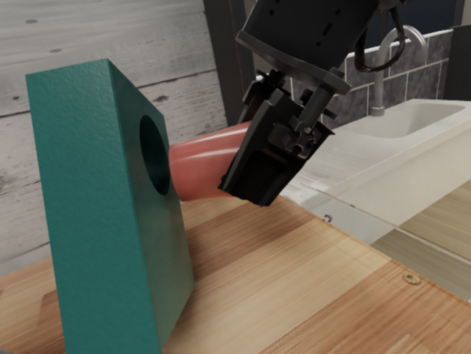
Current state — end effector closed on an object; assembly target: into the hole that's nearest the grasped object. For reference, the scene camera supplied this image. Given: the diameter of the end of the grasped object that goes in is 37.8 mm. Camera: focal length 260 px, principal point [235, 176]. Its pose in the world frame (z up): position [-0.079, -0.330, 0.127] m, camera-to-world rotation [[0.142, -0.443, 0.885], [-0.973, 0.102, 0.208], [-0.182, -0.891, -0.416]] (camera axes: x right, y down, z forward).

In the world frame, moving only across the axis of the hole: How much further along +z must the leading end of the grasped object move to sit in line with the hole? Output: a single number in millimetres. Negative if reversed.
13.1
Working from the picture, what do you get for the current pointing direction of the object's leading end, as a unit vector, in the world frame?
[-0.22, 0.98, 0.01]
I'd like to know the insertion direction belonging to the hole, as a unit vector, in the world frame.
[-0.22, 0.97, 0.00]
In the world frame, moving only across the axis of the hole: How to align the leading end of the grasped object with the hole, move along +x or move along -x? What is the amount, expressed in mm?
2.2 mm -x
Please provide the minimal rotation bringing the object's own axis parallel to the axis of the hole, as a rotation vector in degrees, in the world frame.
[0, 0, 0]
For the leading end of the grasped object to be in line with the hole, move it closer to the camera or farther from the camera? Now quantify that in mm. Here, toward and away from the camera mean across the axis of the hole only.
6.4 mm closer
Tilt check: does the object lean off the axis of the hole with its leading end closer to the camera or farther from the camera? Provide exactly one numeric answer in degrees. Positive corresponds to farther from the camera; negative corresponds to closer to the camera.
0
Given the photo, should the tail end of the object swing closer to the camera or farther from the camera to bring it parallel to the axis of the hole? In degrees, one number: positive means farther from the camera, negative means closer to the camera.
0
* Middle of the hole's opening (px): [156, 155]
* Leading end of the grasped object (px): [177, 173]
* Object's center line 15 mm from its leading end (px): [203, 168]
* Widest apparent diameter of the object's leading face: 59 px
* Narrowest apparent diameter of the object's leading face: 13 px
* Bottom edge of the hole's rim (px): [165, 195]
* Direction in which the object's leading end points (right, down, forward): [-0.98, 0.19, 0.01]
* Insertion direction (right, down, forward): [-0.98, 0.20, 0.01]
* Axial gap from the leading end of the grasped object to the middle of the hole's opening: 7.4 mm
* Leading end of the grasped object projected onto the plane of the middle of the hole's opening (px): [164, 175]
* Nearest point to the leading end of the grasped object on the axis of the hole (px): [170, 153]
